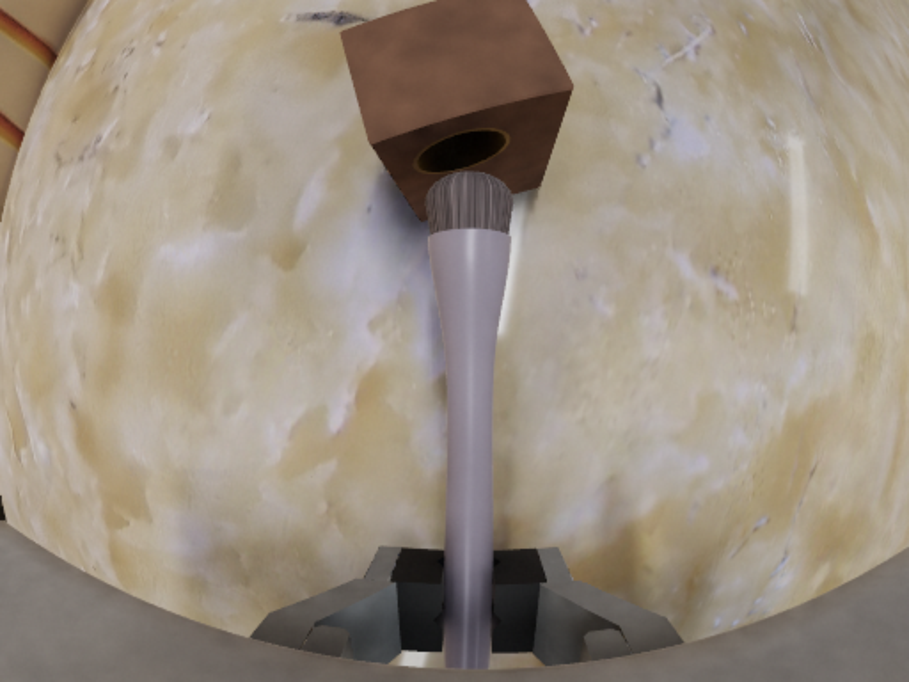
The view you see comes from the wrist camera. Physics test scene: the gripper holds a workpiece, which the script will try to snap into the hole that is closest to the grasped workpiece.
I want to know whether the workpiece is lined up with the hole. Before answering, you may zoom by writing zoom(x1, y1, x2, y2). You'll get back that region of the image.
zoom(310, 0, 820, 510)
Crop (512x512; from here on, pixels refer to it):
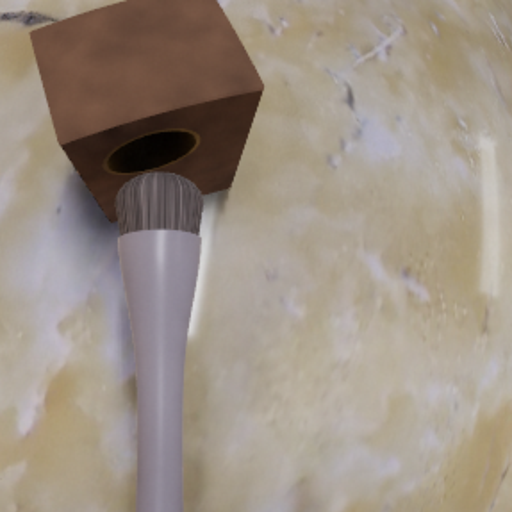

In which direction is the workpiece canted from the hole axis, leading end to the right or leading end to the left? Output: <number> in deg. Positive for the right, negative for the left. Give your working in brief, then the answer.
Leading end at (159, 175)
50 mm back along its center line: (159, 435)
If it were straight, that would be at (235, 423)
The difference has a component of 74.9 px to the left
At about 5.29 px/mm, that's 74.9 / 5.29 = 14.2 mm
Its rear end leans asin(14.2 / 50) = 16° that way, so its leading end points to the right
Final answer: 16
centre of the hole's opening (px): (152, 153)
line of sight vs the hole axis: 65°
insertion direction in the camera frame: [-0.29, -0.96, 0.00]
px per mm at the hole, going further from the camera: 2.0

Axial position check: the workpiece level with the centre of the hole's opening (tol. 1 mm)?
no
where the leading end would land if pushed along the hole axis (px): (149, 149)
